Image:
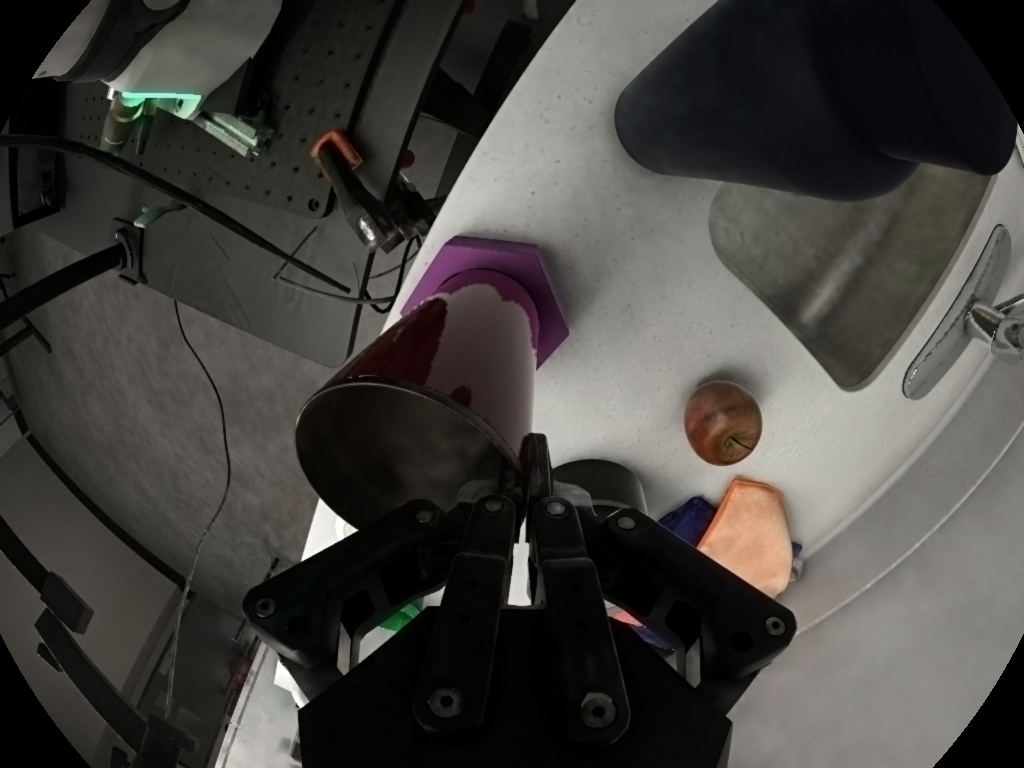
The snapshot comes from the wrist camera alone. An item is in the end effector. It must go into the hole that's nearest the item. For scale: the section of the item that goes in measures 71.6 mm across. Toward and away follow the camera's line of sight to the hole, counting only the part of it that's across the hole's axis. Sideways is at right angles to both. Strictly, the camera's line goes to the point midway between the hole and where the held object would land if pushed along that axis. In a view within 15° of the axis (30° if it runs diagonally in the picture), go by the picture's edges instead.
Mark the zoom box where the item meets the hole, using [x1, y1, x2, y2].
[290, 190, 670, 570]
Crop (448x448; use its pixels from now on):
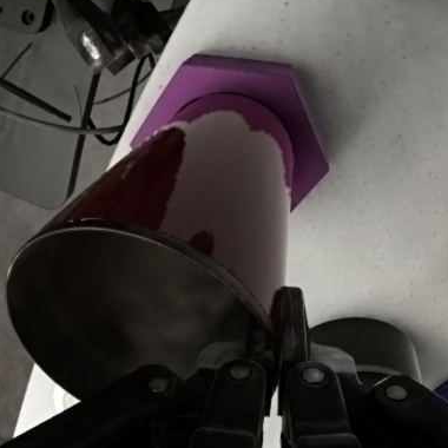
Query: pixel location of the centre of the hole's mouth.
[227, 156]
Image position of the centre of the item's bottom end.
[229, 154]
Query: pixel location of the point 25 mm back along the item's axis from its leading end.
[218, 174]
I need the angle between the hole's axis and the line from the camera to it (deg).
24
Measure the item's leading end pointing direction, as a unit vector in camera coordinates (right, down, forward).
[0.15, -0.54, 0.83]
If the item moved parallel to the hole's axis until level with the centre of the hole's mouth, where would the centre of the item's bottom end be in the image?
[230, 151]
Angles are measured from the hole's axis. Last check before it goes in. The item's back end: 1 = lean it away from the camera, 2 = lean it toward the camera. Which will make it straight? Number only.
2
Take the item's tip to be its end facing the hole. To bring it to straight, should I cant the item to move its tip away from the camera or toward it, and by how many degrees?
Tip away from the camera, 3°
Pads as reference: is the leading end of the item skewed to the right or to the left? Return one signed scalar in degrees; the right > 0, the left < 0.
6
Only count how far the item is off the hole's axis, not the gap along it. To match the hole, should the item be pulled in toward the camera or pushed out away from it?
Pushed out
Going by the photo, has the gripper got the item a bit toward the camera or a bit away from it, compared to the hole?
A bit toward the camera, 3.3 mm.
